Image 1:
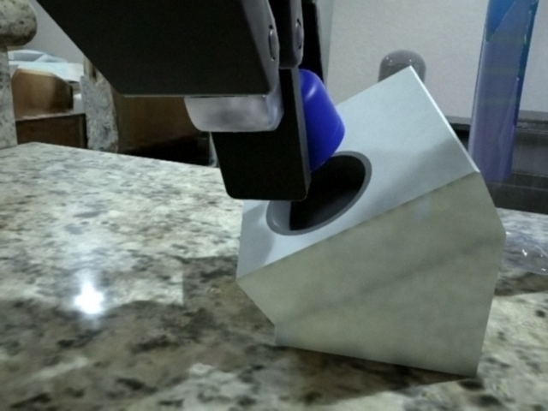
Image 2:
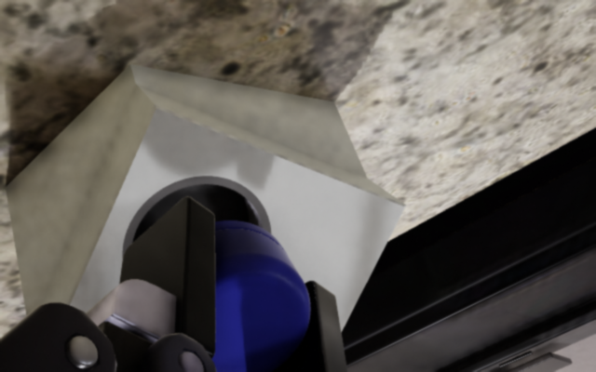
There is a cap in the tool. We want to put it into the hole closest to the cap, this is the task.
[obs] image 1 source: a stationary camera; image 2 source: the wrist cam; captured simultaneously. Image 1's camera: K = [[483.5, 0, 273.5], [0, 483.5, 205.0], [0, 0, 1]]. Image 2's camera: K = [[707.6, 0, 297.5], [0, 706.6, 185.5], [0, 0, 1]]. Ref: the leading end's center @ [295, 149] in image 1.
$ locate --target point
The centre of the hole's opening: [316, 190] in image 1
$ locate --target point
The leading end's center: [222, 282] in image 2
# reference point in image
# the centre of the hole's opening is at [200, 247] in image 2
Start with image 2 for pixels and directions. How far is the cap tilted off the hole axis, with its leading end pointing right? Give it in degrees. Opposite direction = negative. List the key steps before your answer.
Leading end at [222, 282]
10 mm back along its center line: [232, 306]
If it were straight, that would be at [236, 304]
The difference has a component of 3.4 px left
At about 4.69 px/mm, that's 3.4 / 4.69 = 0.7 mm
Its rear end leans asin(0.7 / 10) = 4° that way, so its leading end points right
Answer: 4

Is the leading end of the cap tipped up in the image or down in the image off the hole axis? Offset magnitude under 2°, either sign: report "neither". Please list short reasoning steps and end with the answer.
Leading end at [222, 282]
10 mm back along its center line: [232, 306]
If it were straight, that would be at [236, 304]
The difference has a component of 1.9 px down in the image
At about 4.18 px/mm, that's 1.9 / 4.18 = 0.5 mm
Its rear end leans asin(0.5 / 10) = 3° that way, so its leading end points up in the image
Answer: Up

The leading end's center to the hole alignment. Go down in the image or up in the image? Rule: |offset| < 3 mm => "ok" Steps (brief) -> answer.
Leading end at [222, 282], hole at [200, 247]
Gap along the axis ≈ 14.9 mm
Pushed straight in, it lands at [203, 254]
Its miss has a component of 7.2 px down in the image
Scale that way ≈ 3.78 px/mm
Offset = 7.2 / 3.78 = 1.9 mm
Answer: ok

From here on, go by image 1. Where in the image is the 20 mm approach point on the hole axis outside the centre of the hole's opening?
[282, 140]

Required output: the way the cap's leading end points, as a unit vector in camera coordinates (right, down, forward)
[0.46, 0.70, 0.55]

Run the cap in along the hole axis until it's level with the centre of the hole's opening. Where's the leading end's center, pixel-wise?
[319, 186]
